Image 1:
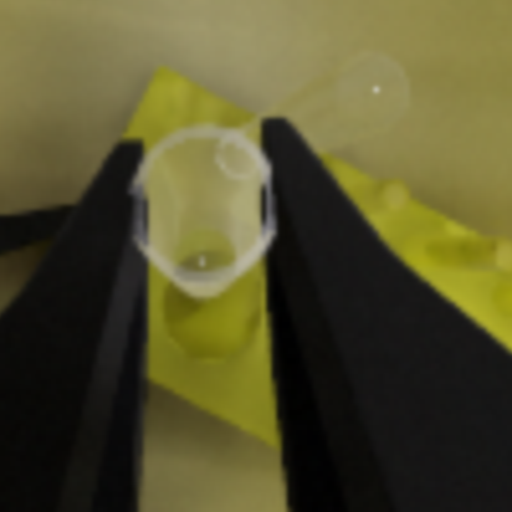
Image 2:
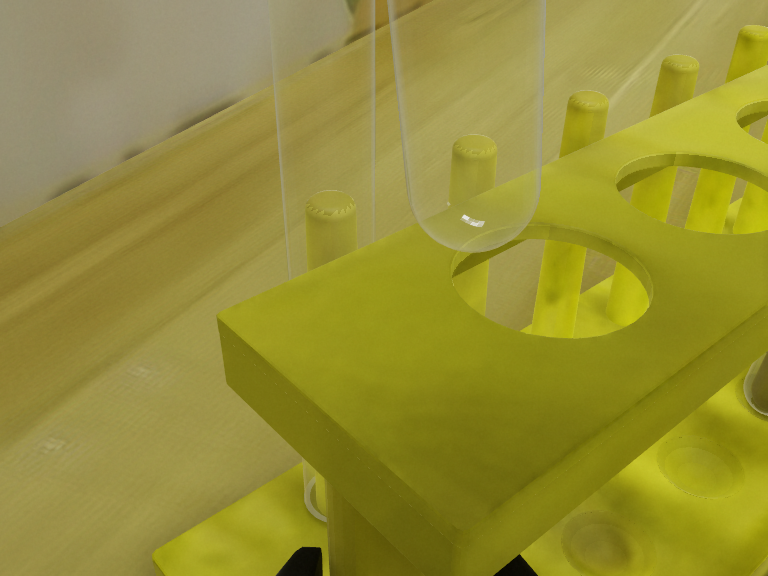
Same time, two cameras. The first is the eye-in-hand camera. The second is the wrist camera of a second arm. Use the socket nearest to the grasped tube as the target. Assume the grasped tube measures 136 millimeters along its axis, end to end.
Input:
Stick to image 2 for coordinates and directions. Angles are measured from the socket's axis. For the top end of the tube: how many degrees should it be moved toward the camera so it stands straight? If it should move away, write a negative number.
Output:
-7°
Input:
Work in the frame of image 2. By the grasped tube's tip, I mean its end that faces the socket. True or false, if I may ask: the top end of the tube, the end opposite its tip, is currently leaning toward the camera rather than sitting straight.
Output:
True
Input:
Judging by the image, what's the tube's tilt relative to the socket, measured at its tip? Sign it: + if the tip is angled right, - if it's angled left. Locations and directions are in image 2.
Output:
5°
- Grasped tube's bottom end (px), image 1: (204, 263)
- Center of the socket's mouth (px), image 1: (213, 304)
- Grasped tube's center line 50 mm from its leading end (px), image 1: (204, 250)
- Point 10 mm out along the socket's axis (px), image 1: (219, 306)
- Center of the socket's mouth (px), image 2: (550, 275)
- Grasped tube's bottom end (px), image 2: (475, 238)
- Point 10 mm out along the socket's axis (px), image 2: (560, 199)
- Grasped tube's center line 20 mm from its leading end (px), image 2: (469, 77)
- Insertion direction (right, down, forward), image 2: [0.00, 0.82, 0.57]
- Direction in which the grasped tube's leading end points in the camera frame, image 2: [0.10, 0.75, 0.65]
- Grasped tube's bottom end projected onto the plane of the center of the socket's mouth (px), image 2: (472, 272)
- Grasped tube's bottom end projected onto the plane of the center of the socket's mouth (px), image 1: (201, 263)
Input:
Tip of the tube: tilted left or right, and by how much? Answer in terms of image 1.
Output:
Right by 8°
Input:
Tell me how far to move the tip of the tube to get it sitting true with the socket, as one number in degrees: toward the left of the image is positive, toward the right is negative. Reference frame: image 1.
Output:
8°
